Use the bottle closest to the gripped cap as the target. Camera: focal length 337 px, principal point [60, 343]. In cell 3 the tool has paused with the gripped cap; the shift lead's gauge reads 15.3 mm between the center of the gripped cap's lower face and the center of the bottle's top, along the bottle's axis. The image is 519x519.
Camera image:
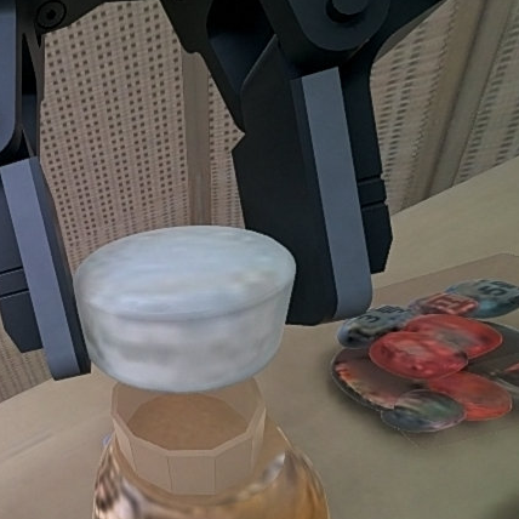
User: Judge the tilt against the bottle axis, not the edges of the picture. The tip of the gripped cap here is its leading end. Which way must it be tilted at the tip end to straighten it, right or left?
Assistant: right
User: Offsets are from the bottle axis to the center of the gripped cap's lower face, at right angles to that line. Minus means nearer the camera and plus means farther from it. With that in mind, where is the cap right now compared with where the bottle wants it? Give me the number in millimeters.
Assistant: +3.6 mm
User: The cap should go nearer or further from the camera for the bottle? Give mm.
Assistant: Nearer, 3.6 mm.
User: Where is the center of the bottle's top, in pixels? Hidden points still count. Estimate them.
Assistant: [181, 395]
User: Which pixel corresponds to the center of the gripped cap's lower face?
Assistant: [173, 332]
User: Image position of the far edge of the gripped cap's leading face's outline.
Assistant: [168, 291]
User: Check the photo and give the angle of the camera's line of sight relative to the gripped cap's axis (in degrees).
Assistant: 56 deg
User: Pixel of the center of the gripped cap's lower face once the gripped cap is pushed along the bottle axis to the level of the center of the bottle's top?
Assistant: [179, 384]
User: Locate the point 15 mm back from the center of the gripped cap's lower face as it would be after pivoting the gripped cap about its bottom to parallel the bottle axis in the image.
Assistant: [166, 268]
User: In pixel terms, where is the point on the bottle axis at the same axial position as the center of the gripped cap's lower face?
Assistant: [175, 342]
